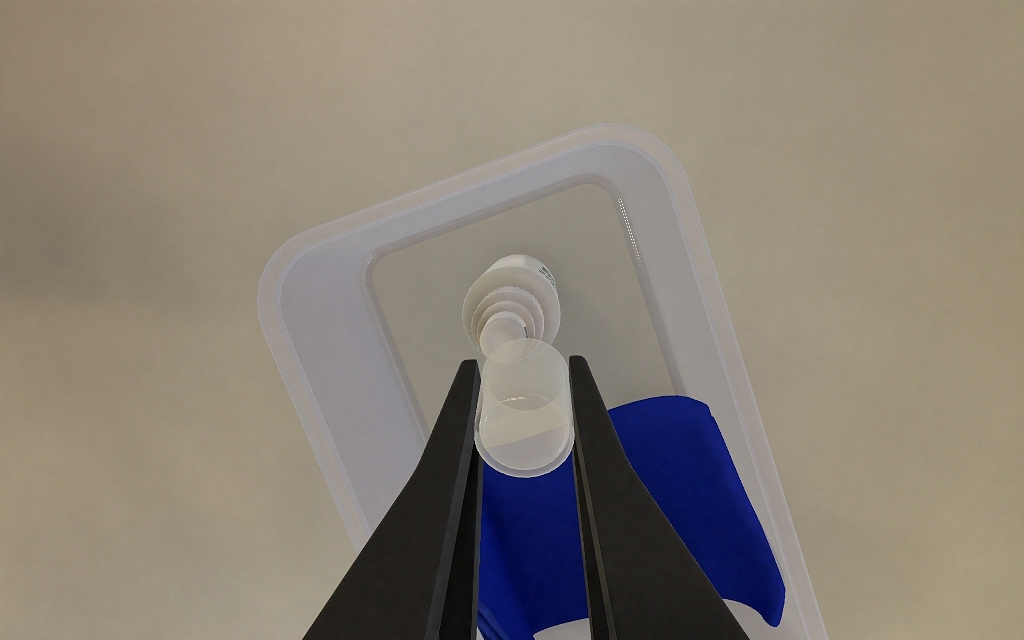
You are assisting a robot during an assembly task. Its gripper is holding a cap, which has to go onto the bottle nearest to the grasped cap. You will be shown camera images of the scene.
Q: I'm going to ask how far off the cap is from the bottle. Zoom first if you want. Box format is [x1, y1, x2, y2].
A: [410, 320, 610, 520]
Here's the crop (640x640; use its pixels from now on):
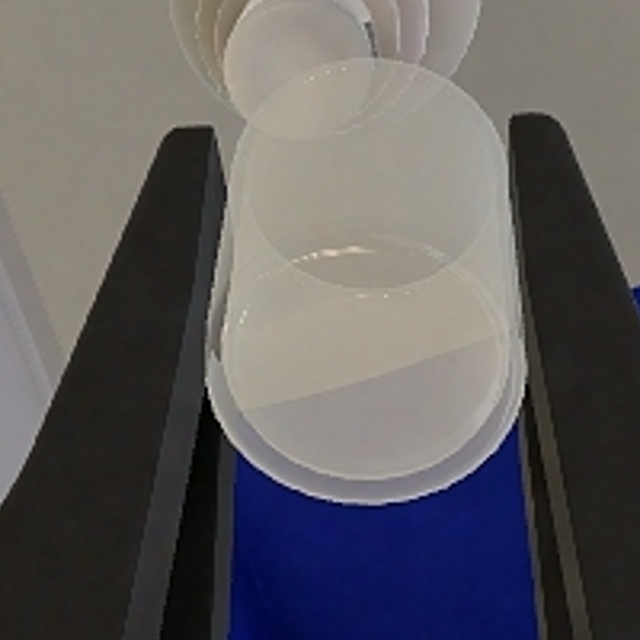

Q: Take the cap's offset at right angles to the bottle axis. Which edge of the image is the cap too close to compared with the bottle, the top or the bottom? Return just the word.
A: bottom

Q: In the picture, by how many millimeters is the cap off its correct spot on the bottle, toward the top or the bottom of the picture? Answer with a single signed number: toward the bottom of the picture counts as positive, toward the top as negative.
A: +3.6 mm

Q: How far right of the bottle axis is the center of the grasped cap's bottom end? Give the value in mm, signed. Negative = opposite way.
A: 7.3

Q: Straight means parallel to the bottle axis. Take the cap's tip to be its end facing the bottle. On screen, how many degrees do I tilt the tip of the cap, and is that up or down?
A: 14°, down
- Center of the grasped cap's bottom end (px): [369, 180]
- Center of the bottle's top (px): [297, 69]
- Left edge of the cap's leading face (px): [231, 179]
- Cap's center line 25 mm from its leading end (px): [365, 363]
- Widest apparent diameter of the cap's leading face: 277 px
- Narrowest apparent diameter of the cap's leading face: 242 px
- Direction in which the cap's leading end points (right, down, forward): [0.03, -0.40, 0.92]
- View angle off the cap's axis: 29°
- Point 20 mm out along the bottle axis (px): [281, 119]
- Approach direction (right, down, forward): [0.05, -0.17, 0.98]

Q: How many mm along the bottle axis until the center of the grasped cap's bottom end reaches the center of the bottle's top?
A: Can't tell exactly when looking along the axis: probably 21 to 39 mm. A look from the side would settle it.
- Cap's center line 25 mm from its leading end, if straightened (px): [359, 279]
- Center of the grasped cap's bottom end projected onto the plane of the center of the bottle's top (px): [377, 109]
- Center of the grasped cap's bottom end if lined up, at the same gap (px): [276, 133]
